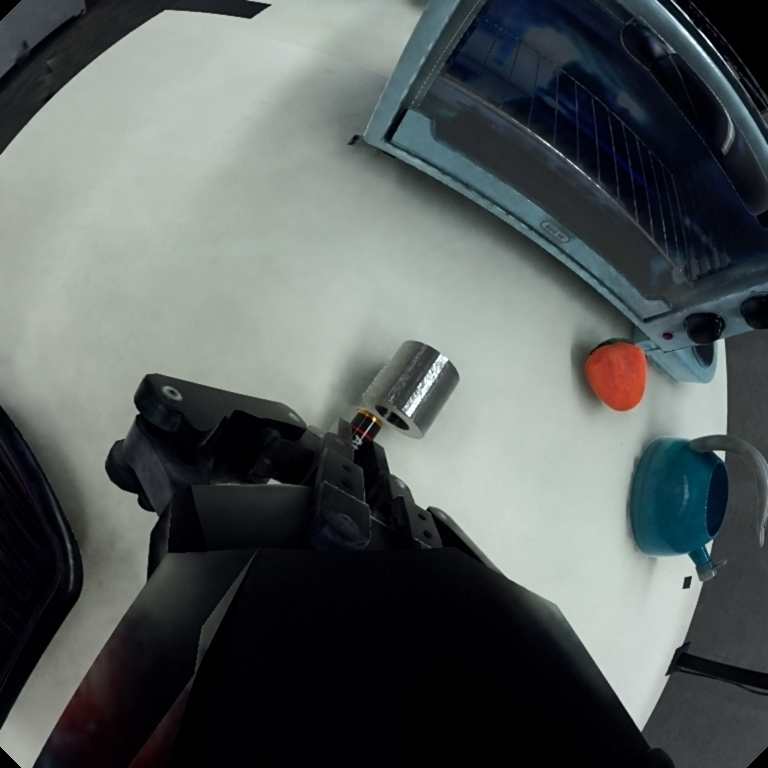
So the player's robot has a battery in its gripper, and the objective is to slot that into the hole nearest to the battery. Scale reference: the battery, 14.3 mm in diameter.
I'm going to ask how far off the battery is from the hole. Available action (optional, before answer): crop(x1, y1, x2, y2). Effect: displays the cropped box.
crop(330, 370, 440, 480)
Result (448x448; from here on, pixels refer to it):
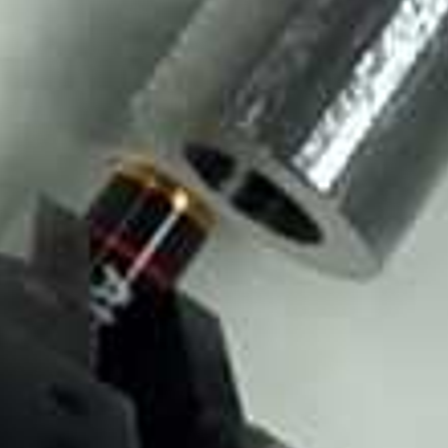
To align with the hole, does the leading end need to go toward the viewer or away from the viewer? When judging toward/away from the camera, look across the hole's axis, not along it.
Toward
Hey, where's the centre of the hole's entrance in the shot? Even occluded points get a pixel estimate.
(252, 195)
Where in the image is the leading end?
(169, 191)
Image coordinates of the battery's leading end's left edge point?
(120, 157)
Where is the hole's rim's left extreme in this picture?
(183, 146)
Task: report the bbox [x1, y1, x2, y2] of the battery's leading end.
[120, 155, 219, 227]
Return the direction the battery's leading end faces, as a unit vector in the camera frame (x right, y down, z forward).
[0.55, -0.77, 0.32]
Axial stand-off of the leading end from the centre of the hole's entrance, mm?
4 mm
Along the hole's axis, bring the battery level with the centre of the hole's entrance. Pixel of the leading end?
(191, 162)
